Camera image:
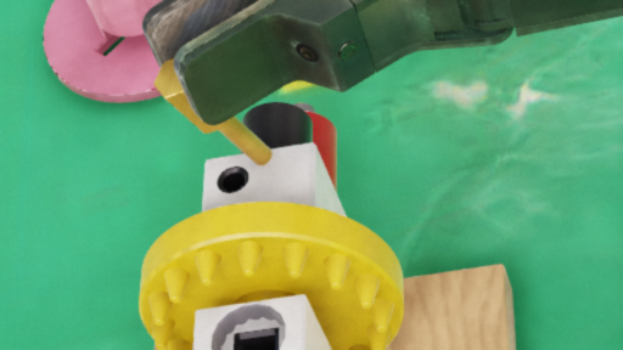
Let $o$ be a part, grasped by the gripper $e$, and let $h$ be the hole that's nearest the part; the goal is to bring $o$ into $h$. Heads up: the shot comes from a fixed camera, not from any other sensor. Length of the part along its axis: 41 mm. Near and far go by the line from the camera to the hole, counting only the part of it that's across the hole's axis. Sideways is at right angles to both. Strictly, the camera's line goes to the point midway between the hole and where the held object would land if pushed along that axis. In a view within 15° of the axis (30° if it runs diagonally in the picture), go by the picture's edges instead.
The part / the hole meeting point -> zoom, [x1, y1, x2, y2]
[170, 80, 330, 240]
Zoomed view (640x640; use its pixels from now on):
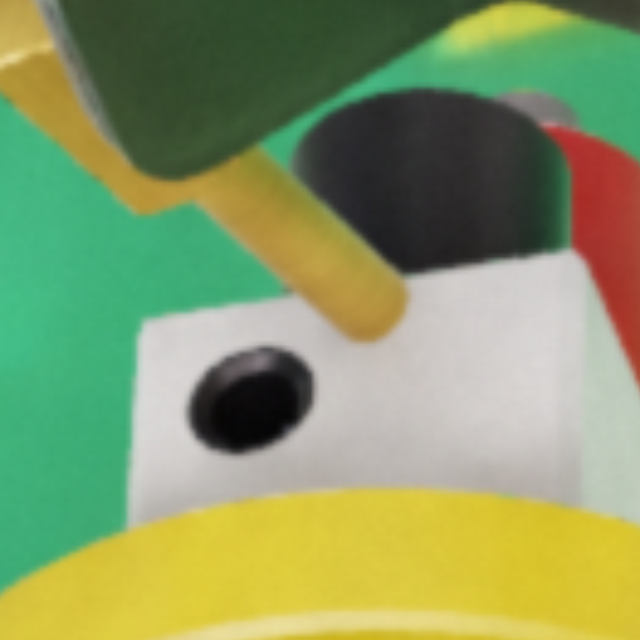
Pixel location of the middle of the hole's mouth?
(250, 400)
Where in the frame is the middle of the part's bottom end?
(378, 311)
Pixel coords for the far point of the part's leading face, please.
(363, 283)
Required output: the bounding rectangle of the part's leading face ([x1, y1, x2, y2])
[341, 274, 415, 349]
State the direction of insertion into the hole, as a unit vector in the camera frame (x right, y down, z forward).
[0.27, 0.61, 0.75]
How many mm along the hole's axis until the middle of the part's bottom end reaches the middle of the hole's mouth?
1 mm
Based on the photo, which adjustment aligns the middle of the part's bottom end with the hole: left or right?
left
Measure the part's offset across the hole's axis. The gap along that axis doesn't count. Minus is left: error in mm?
9 mm
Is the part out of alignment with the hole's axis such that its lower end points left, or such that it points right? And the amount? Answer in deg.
right, 15 degrees
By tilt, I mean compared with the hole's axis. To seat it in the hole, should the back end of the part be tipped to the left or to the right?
right
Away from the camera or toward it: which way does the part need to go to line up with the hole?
toward
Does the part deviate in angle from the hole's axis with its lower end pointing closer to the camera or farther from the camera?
farther
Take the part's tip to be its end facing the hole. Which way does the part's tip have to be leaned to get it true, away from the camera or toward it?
Toward
